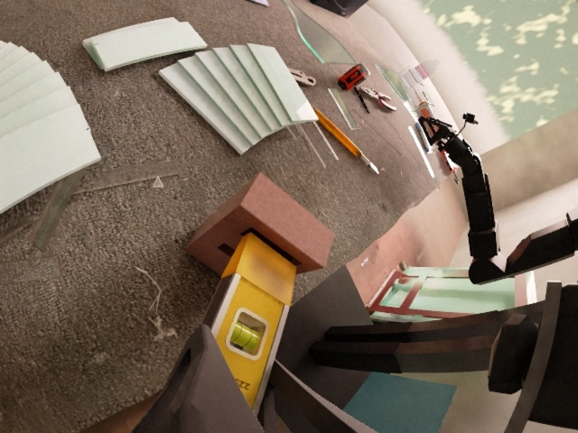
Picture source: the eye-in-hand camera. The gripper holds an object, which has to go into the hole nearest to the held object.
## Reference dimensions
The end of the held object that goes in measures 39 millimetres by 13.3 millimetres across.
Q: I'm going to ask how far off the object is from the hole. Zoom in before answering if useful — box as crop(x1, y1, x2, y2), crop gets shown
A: crop(170, 220, 360, 410)
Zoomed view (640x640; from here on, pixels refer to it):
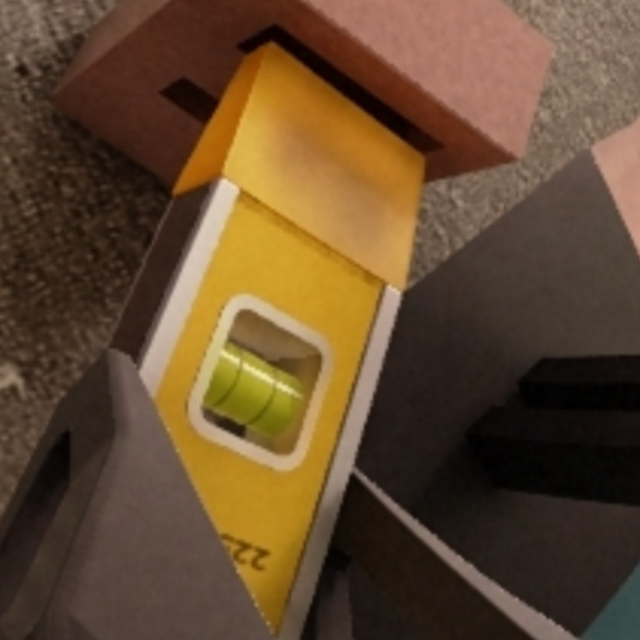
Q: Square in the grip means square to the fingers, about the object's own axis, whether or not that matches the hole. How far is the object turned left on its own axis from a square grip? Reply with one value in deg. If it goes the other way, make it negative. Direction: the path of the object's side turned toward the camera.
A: 0
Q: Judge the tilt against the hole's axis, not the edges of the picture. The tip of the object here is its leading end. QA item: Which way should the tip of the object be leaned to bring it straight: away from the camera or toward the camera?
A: The tip should be leaned 7° toward the camera.
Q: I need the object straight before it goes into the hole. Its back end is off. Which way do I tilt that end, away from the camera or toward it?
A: Away from the camera.
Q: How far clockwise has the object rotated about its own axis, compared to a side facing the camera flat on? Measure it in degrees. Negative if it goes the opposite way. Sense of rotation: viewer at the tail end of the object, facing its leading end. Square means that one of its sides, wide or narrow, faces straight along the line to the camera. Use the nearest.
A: 28
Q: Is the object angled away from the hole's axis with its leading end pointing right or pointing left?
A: Left
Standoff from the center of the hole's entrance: 2.9 mm
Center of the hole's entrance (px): [341, 97]
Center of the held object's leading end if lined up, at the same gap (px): [335, 110]
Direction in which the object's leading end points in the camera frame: [0.25, -0.70, 0.67]
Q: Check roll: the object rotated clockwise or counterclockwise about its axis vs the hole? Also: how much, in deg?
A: 3 degrees clockwise
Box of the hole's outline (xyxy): [235, 22, 446, 160]
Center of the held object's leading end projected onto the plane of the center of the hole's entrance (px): [344, 94]
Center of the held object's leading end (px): [338, 107]
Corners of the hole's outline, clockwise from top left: [235, 46], [275, 22], [446, 147], [397, 160]
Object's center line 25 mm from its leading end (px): [296, 222]
